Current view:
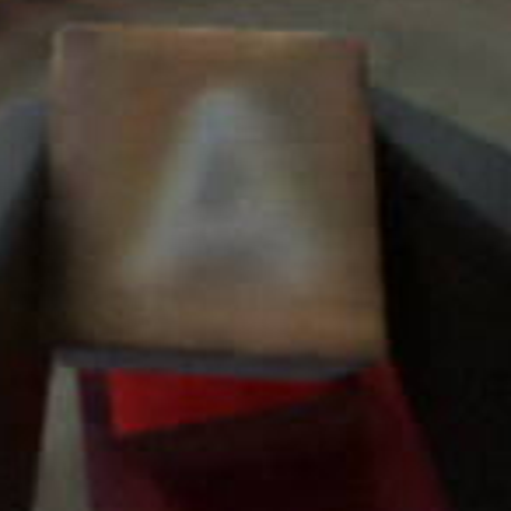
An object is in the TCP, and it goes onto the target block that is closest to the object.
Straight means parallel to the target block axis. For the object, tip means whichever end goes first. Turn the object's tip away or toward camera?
toward
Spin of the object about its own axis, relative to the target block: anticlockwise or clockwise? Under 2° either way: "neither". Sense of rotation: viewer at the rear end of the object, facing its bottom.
Clockwise
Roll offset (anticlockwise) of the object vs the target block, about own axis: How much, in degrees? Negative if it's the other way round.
-12
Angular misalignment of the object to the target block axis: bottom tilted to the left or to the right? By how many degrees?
7° left
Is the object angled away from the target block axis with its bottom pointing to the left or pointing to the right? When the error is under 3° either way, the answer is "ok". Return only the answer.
Left
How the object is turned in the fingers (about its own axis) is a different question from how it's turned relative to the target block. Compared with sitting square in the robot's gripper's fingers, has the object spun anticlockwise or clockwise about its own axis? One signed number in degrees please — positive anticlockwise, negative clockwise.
-5
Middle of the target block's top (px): [211, 292]
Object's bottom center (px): [191, 238]
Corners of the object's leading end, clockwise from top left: [71, 110], [315, 120], [327, 383], [56, 367]
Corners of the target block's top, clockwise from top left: [84, 209], [299, 162], [365, 391], [113, 438]
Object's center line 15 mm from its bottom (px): [199, 211]
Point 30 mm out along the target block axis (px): [170, 188]
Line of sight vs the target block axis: 22°
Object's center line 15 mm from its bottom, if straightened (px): [168, 180]
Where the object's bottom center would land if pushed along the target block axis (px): [212, 292]
